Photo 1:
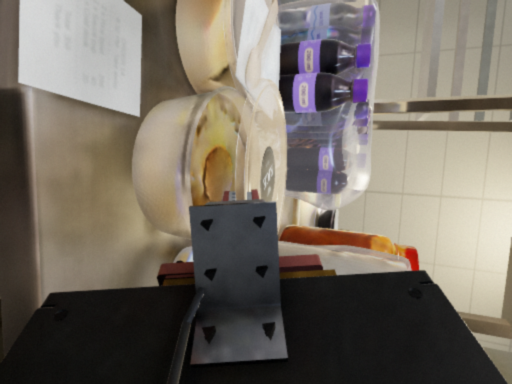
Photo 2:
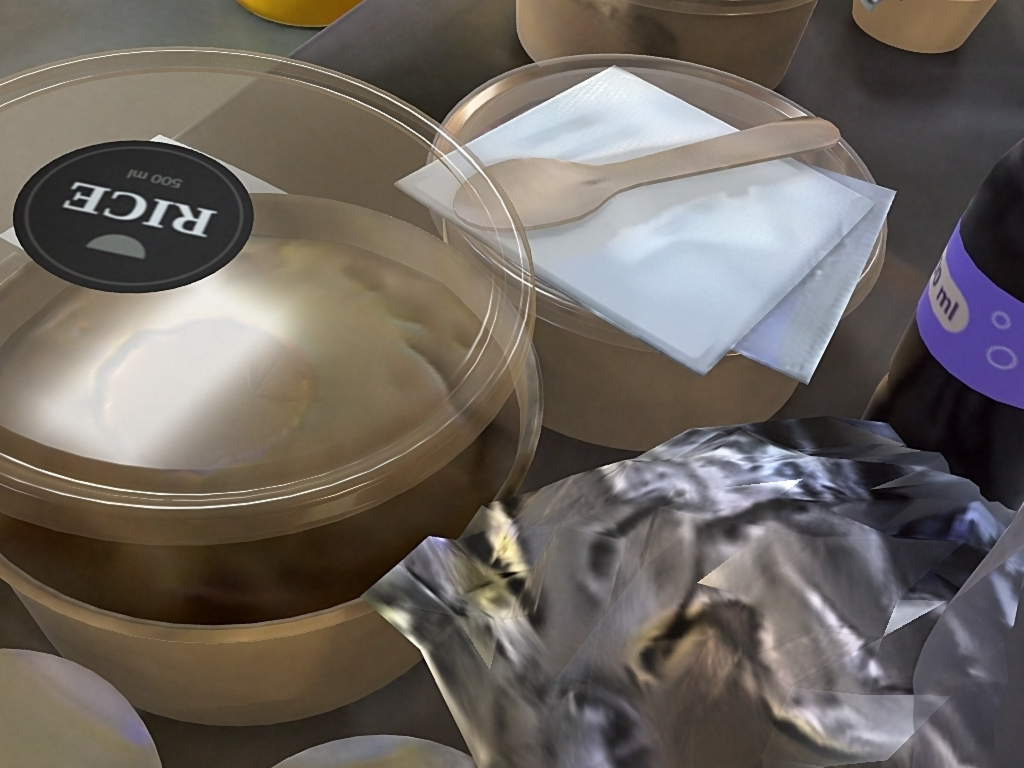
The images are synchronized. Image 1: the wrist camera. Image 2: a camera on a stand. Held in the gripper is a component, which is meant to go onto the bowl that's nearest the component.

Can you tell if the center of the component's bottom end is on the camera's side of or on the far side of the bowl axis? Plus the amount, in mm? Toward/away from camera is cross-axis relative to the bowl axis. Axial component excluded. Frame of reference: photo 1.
Camera's side, 8 mm

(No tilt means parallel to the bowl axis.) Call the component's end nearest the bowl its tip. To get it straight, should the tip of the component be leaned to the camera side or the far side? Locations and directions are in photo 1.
Lean it 5° to the far side.

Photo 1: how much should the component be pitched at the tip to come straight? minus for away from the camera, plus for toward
-5°
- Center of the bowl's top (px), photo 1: [233, 170]
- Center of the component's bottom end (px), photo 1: [264, 172]
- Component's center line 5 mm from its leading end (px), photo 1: [270, 172]
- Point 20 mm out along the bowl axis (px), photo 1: [254, 171]
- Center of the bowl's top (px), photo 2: [248, 372]
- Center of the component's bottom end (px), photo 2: [208, 258]
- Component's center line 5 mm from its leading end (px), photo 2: [207, 241]
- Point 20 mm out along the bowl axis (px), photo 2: [241, 312]
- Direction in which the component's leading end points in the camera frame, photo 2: [-0.18, 0.64, 0.75]
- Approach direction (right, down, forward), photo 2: [-0.10, 0.68, 0.73]
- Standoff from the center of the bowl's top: 32 mm
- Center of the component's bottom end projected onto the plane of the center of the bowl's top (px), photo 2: [222, 359]
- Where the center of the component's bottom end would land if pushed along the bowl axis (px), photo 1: [229, 170]
